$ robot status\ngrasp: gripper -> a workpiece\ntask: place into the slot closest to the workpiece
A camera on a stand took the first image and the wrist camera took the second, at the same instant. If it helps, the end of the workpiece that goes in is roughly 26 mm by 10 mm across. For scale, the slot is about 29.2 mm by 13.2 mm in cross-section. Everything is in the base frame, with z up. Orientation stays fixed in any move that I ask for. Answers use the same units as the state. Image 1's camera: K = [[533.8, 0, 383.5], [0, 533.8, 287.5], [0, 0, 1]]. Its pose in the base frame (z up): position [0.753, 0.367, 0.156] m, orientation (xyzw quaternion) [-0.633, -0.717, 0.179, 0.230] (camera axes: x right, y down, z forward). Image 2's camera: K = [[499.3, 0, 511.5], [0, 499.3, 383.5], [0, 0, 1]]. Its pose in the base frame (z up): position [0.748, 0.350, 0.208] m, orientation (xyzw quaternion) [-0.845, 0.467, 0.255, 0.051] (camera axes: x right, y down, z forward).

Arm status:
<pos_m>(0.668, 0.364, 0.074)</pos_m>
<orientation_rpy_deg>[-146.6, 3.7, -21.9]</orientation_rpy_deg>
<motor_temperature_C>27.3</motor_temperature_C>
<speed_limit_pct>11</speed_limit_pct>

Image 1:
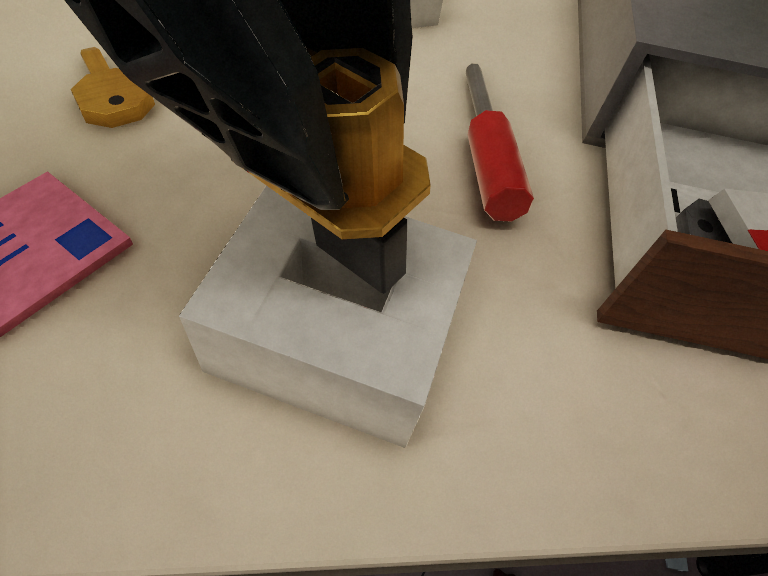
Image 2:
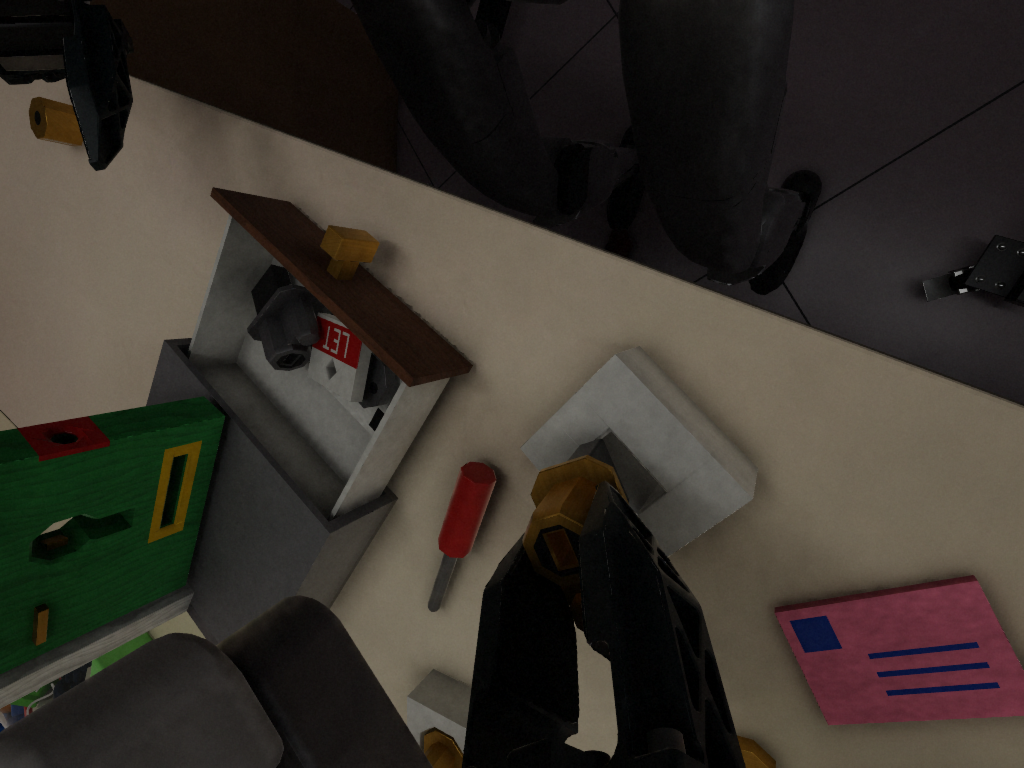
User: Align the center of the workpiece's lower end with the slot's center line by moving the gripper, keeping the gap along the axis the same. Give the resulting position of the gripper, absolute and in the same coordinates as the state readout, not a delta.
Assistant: (0.672, 0.359, 0.074)
